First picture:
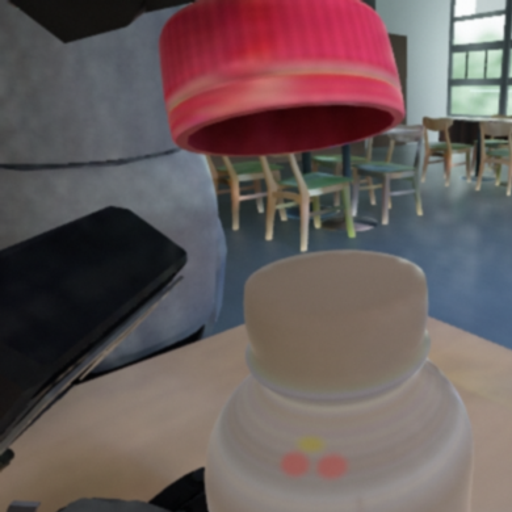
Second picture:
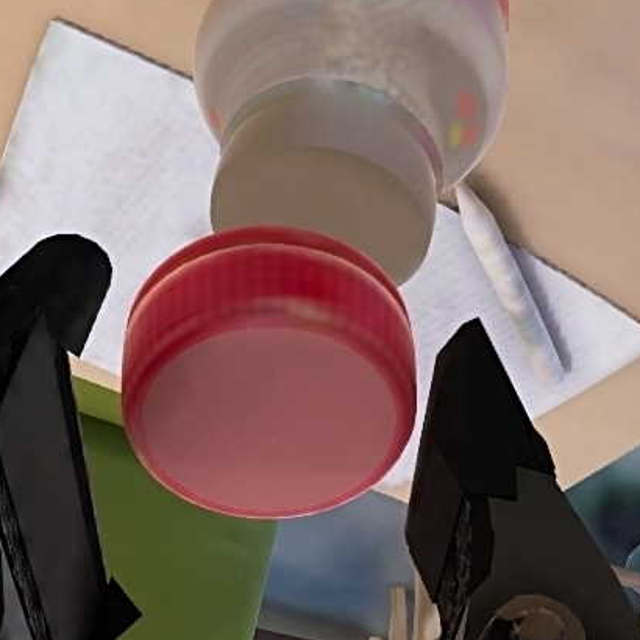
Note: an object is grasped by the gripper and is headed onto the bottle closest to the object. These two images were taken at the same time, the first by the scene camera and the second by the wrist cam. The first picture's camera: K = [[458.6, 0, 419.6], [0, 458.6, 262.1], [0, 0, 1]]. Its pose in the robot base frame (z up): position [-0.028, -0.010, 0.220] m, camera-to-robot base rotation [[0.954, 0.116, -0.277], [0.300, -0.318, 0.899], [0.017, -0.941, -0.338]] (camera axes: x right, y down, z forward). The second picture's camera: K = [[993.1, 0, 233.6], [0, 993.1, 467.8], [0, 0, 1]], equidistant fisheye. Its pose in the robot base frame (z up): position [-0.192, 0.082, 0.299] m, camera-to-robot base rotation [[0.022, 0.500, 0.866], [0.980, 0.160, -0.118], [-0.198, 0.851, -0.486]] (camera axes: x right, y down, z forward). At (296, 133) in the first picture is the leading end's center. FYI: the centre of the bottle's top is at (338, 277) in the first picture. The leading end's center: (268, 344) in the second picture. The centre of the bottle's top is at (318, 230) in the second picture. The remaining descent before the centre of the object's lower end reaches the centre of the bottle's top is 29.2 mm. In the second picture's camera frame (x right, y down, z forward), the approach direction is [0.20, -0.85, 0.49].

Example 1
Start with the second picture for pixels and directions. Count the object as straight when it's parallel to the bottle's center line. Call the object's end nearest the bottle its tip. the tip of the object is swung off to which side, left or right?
left

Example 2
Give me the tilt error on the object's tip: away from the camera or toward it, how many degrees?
Away from the camera, 15°

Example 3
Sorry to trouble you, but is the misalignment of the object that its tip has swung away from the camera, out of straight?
Yes

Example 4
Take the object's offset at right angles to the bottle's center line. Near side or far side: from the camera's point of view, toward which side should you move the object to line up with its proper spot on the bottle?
Far side

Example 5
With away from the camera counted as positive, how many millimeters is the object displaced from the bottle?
-5.2 mm
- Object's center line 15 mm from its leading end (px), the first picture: (280, 51)
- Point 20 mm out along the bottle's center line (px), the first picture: (333, 182)
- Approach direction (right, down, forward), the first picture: [-0.02, 0.94, 0.34]
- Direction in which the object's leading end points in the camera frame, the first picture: [0.16, 0.98, 0.10]
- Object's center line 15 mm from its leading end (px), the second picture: (269, 414)
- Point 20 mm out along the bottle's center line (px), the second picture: (299, 322)
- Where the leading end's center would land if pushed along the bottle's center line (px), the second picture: (300, 204)
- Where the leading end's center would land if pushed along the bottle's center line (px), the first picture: (306, 279)

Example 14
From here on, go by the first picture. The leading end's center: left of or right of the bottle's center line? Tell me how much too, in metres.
Left, 0.0064 m

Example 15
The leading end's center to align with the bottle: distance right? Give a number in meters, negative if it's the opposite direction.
0.0064
